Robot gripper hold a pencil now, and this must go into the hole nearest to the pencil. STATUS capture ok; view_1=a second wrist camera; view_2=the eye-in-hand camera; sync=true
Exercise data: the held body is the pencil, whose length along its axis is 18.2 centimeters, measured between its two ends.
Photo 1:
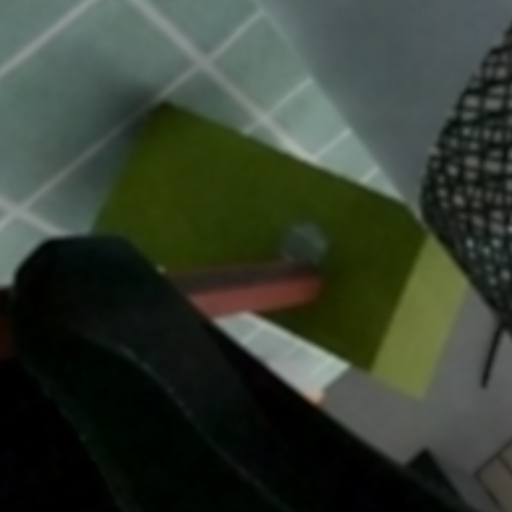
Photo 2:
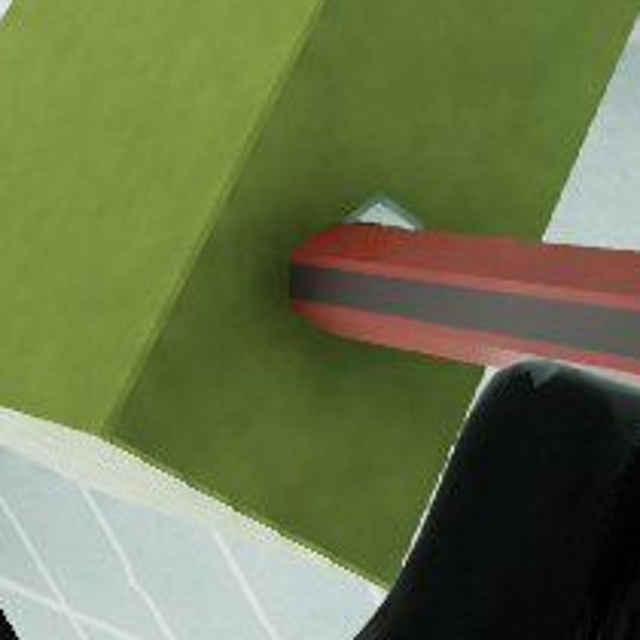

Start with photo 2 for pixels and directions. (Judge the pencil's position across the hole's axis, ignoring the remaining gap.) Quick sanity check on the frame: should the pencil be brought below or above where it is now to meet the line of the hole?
Above
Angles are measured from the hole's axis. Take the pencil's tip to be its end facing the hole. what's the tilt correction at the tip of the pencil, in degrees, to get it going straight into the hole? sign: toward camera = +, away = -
+12°
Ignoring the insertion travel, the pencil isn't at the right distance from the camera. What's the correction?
Move it farther from the camera.
